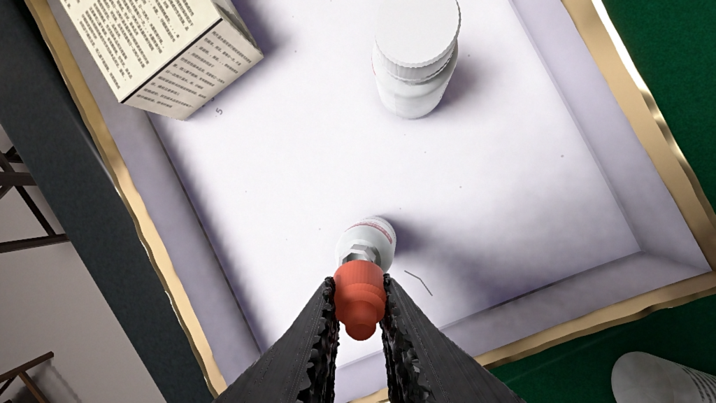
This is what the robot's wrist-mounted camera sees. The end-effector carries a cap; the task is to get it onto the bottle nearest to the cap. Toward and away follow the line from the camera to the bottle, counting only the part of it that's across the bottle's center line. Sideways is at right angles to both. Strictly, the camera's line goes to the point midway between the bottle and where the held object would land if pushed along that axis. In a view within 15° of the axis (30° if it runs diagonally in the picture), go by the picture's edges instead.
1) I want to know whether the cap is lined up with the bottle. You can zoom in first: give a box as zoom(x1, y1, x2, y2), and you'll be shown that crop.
zoom(310, 220, 430, 340)
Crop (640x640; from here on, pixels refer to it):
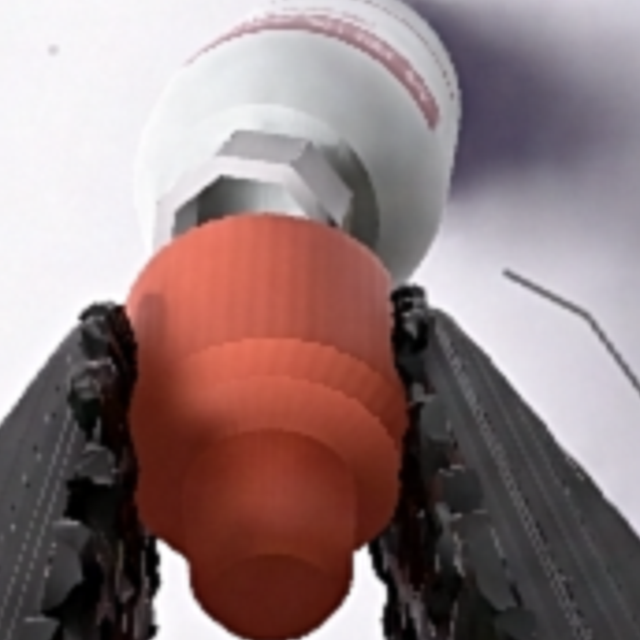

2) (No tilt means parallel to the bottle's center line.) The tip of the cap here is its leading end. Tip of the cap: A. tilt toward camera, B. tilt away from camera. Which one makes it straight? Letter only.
B

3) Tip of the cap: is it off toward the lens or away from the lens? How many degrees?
Toward the lens, 14°

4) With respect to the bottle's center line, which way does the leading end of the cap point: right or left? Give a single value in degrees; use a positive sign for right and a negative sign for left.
-17

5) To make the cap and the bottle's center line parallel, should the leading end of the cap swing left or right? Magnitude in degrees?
right, 17°
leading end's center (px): (263, 330)
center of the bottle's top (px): (243, 253)
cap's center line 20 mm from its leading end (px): (271, 582)
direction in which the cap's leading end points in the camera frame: [-0.02, -0.40, 0.92]
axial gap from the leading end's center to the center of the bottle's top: 8.8 mm
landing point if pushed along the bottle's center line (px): (282, 287)
